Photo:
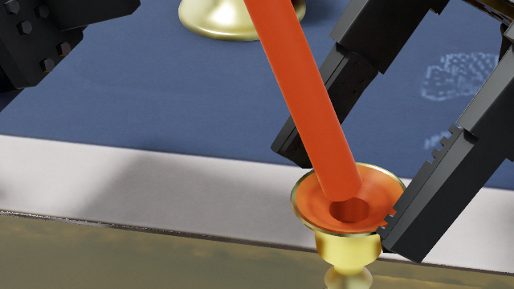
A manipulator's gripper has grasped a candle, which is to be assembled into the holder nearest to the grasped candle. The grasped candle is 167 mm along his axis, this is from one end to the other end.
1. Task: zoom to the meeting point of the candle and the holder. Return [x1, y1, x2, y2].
[220, 60, 440, 280]
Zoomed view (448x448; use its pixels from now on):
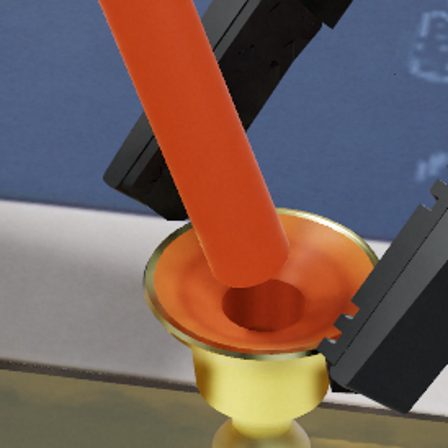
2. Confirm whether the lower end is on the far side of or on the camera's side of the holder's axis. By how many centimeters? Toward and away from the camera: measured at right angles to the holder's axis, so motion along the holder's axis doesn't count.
camera's side, 0.35 cm
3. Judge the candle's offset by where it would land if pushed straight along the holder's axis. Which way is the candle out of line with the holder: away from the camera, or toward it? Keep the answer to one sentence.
It is out of line toward the camera.
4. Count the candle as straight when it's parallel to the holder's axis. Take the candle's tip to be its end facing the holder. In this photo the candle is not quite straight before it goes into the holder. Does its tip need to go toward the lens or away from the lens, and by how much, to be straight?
Away from the lens, 2°
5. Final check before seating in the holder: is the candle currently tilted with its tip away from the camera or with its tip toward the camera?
It is tilted with its tip 2° toward the camera.
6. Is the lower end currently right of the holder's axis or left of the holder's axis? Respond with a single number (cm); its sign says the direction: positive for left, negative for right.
0.17
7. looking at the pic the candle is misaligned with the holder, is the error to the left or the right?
to the left
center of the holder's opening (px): [264, 277]
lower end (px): [253, 264]
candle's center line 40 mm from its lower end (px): [157, 30]
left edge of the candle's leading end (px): [214, 274]
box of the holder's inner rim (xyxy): [158, 214, 371, 345]
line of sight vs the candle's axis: 56°
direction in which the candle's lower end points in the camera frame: [0.36, 0.79, 0.49]
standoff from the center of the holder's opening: 0.50 cm
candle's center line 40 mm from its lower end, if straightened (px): [257, 21]
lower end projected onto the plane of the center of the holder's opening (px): [252, 292]
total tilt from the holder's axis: 19°
